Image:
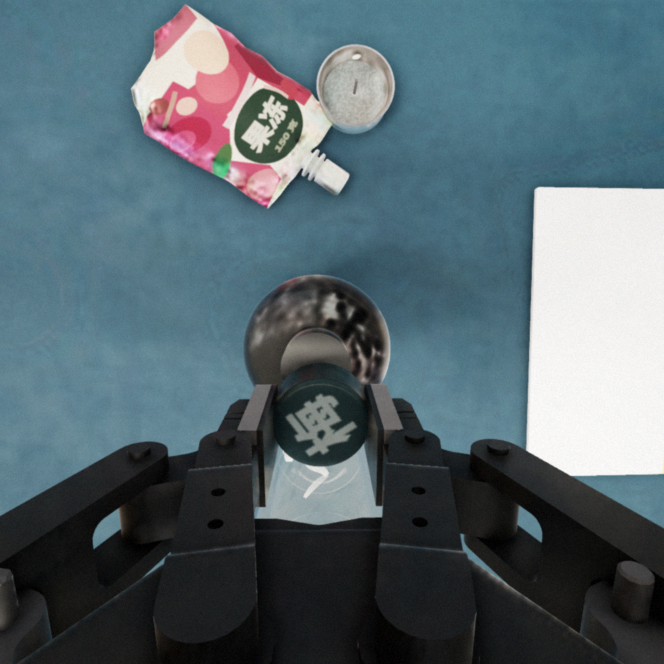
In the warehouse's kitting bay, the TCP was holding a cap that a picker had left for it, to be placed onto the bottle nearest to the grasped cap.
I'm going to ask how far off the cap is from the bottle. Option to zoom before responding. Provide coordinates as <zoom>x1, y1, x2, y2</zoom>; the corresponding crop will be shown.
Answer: <zoom>180, 290, 430, 540</zoom>
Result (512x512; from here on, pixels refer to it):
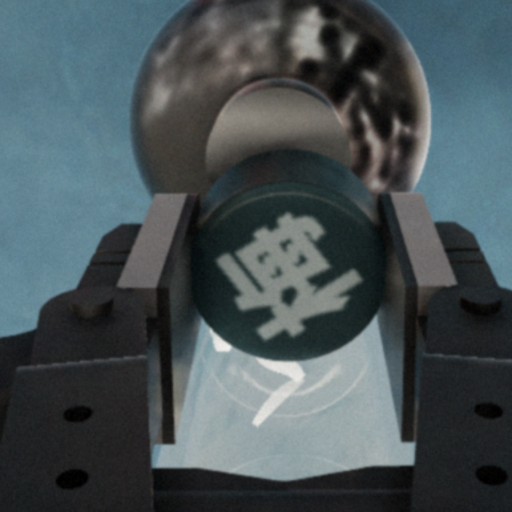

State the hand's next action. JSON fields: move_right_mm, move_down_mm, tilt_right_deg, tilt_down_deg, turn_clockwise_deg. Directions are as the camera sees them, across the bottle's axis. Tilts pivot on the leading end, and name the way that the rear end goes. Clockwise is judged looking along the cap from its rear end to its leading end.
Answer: {"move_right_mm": -1.7, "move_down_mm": -11.5, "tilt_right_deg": 1, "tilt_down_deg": -11, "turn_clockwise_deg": 0}

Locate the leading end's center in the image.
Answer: (289, 233)

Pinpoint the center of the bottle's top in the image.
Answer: (278, 159)

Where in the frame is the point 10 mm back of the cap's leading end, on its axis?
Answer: (288, 262)

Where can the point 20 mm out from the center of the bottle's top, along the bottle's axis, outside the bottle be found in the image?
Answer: (277, 183)

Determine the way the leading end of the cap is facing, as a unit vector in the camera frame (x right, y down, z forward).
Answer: [-0.01, -0.29, 0.96]

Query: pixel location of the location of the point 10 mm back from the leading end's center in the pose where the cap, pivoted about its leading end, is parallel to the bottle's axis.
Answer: (289, 250)

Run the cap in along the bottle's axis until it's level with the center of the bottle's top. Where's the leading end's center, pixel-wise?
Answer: (289, 227)

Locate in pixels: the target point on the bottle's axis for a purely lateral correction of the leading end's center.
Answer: (278, 164)
